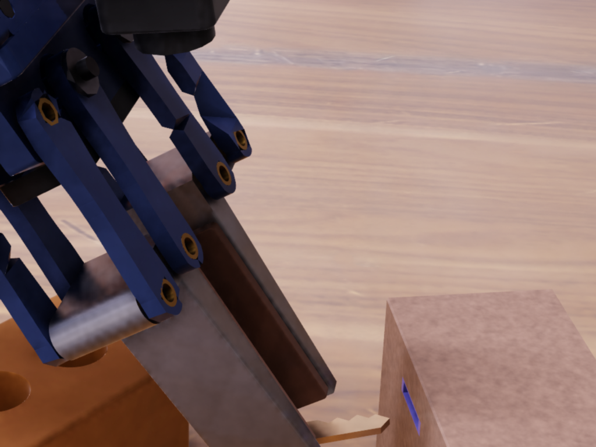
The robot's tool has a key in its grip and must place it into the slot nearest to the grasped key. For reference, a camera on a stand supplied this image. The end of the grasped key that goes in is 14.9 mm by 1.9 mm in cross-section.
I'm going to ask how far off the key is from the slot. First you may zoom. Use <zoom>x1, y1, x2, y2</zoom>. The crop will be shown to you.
<zoom>270, 267, 450, 447</zoom>
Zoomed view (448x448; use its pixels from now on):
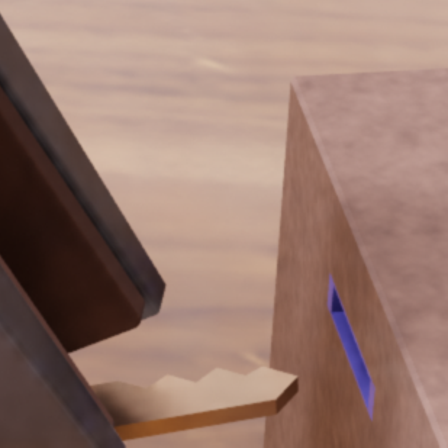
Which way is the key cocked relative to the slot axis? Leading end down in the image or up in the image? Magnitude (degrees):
up, 5 deg
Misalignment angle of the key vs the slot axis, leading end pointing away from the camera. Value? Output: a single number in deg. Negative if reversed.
-3
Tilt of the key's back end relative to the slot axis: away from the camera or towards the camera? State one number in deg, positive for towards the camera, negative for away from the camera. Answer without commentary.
-3
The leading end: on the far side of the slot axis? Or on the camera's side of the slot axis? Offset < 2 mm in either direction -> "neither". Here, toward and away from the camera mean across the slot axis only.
neither
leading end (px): [298, 384]
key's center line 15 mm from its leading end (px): [150, 407]
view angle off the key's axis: 81 deg
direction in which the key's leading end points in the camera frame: [0.98, -0.13, 0.12]
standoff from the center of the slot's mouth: 6 mm
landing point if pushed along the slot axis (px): [353, 381]
